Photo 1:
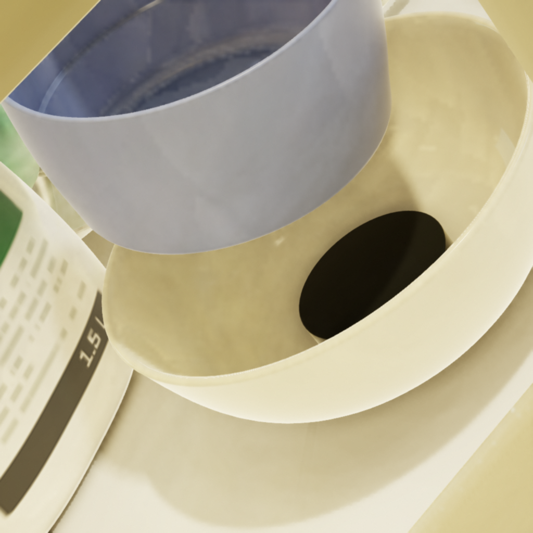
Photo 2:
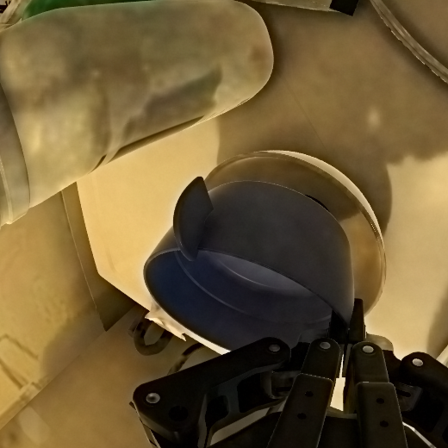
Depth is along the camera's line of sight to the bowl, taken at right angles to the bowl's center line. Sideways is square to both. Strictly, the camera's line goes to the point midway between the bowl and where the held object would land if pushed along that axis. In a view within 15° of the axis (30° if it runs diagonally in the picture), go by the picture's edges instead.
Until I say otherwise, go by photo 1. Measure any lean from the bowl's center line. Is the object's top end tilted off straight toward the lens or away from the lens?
Toward the lens, 8 degrees.

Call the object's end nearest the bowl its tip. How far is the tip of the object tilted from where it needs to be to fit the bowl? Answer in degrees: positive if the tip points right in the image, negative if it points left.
-14°

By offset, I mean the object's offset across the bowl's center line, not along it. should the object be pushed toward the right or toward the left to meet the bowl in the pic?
toward the right

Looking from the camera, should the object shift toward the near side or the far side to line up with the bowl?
Near side
